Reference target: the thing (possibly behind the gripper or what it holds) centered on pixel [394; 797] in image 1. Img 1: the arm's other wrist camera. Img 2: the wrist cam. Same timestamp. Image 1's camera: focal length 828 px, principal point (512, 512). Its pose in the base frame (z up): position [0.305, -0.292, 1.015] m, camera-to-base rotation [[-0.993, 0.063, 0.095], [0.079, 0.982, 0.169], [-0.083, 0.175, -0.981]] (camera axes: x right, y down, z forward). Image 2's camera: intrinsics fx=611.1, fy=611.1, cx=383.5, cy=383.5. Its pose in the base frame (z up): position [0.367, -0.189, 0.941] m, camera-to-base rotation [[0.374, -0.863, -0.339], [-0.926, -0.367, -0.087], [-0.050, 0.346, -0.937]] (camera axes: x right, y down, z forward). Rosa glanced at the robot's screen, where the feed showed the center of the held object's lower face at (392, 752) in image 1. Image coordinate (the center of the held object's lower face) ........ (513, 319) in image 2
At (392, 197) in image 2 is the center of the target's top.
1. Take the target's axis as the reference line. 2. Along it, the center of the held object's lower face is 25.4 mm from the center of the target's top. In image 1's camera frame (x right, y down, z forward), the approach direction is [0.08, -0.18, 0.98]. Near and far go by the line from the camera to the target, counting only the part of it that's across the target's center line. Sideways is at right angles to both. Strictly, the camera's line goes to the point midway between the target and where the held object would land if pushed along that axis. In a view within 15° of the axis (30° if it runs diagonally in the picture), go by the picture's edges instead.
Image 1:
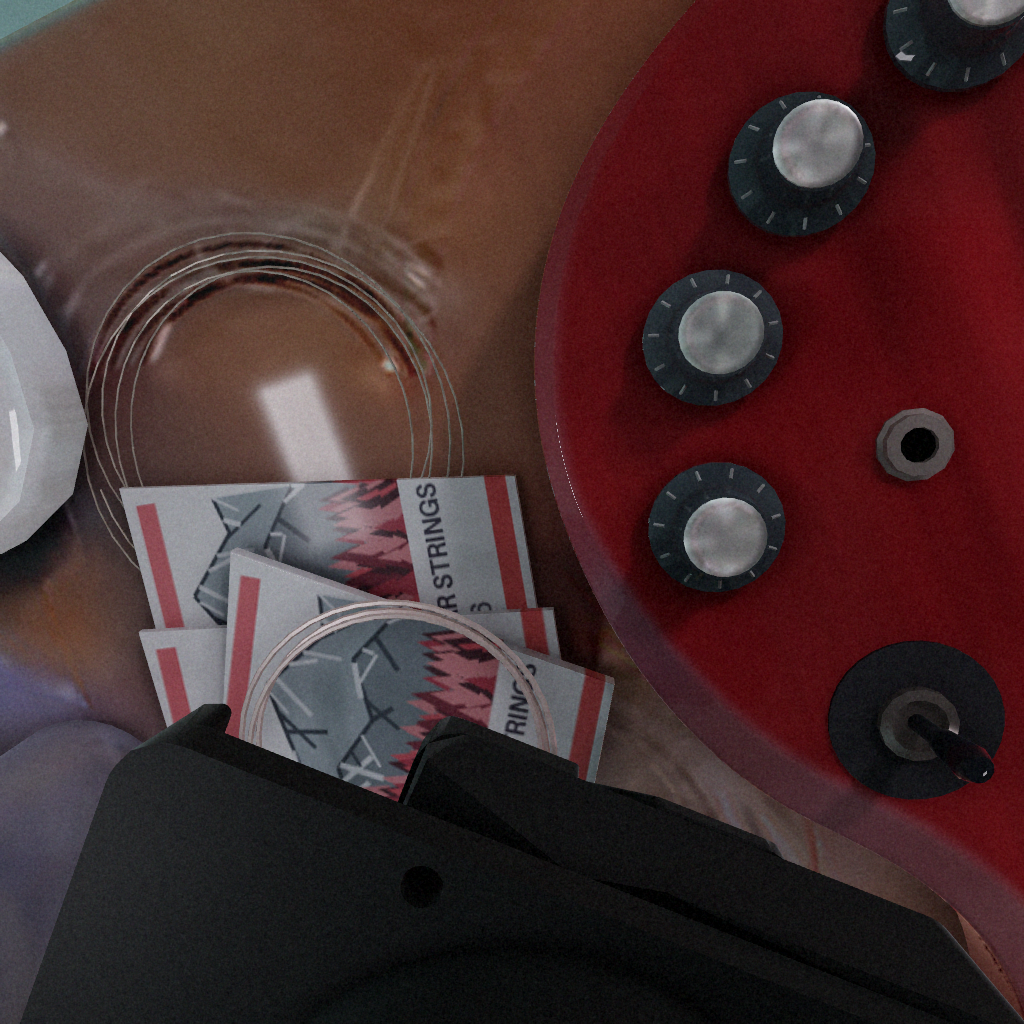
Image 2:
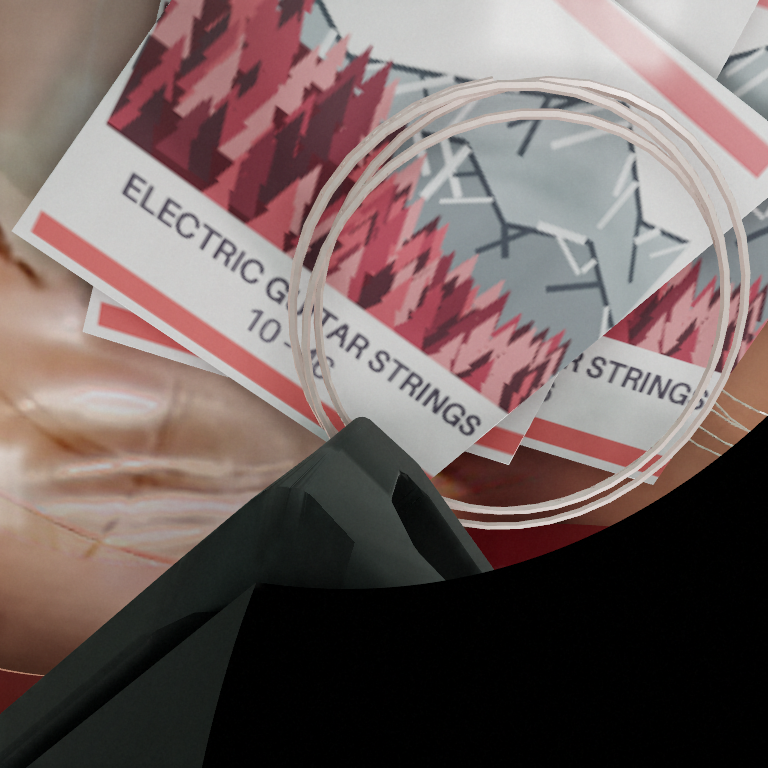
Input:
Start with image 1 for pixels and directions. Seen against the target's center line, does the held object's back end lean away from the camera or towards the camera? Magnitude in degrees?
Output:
1° towards
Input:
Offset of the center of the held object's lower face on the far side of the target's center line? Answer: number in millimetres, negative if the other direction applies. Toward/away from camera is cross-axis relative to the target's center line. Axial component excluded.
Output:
-25.2
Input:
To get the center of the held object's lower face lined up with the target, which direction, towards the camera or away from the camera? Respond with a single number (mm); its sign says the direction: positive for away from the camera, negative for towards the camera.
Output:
25.2
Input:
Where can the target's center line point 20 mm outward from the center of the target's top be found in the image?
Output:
(374, 841)
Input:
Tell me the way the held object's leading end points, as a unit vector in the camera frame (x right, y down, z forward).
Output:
[0.09, -0.15, 0.98]
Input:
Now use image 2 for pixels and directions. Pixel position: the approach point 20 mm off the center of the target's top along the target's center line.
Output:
(387, 205)
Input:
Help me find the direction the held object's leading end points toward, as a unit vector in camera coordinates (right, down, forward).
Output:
[0.03, -0.35, 0.93]
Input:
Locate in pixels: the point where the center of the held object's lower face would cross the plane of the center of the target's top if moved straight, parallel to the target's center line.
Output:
(493, 287)
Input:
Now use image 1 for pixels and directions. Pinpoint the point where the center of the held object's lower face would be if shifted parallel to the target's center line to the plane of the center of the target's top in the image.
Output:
(415, 705)
